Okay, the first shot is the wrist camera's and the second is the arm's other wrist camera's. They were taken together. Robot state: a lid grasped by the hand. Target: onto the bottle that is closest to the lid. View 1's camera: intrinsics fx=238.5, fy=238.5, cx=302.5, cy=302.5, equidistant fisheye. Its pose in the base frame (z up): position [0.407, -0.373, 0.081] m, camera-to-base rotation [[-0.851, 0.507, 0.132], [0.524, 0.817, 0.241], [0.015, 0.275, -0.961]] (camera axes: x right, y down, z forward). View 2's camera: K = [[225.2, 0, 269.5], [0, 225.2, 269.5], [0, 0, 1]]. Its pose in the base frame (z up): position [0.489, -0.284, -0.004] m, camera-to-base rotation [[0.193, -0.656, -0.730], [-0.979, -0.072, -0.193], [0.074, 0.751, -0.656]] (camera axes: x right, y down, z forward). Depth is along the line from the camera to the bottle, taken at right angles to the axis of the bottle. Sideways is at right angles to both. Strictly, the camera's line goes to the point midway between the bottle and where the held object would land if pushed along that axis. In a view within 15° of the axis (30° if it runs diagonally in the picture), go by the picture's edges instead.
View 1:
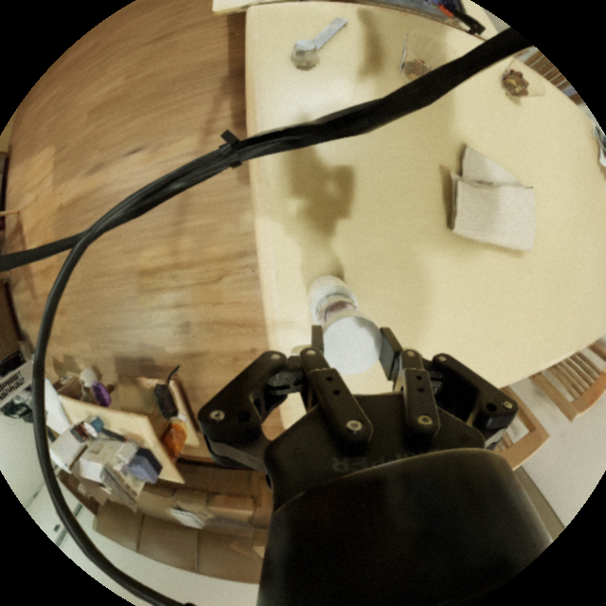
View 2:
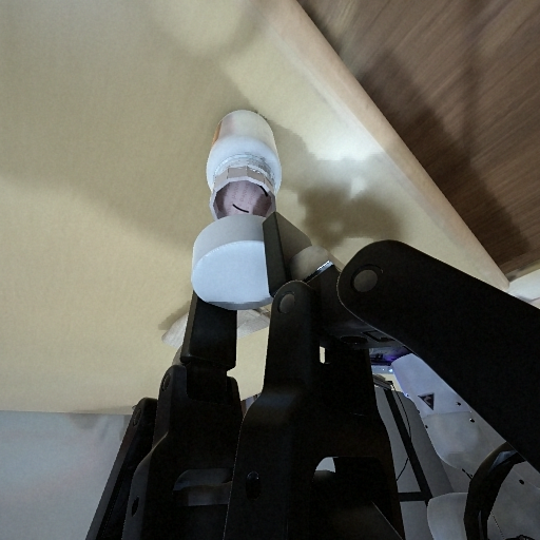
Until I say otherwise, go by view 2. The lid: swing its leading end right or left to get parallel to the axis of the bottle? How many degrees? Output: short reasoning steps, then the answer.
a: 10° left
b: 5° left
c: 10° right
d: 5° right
Leading end at (243, 254)
10 mm back along its center line: (245, 270)
If it were straight, that would be at (243, 270)
The difference has a component of 2.1 px right
At about 2.3 px/mm, that's 2.1 / 2.3 = 0.9 mm
Its back end leans asin(0.9 / 10) = 5° that way, so its leading end points left
Answer: d
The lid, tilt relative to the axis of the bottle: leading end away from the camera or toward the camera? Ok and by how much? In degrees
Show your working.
If it were straight, the lid would be seen about 45° from end-on
It's seen about 44° from end-on
Its back end leans 45 - 44 = 1° toward the camera, so its leading end points away from the camera
Answer: away, 1°
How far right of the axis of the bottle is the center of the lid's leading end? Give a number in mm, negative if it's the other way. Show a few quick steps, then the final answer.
Leading end at (243, 254), bottle at (243, 208)
Gap along the axis ≈ 37.1 mm
Pushed straight on, it lands at (243, 208)
Its miss has a component of 0.3 px left
Scale that way ≈ 1.75 px/mm
Offset = 0.3 / 1.75 = 0.2 mm
Answer: -0.2
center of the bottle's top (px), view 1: (341, 321)
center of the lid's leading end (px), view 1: (349, 338)
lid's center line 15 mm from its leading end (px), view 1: (351, 346)
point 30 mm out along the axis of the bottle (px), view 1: (347, 334)
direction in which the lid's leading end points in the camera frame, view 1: [0.06, -0.22, 0.97]
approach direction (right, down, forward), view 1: [-0.01, -0.27, 0.96]
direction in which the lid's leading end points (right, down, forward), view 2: [-0.17, -0.73, 0.66]
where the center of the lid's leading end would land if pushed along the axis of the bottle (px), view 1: (341, 321)
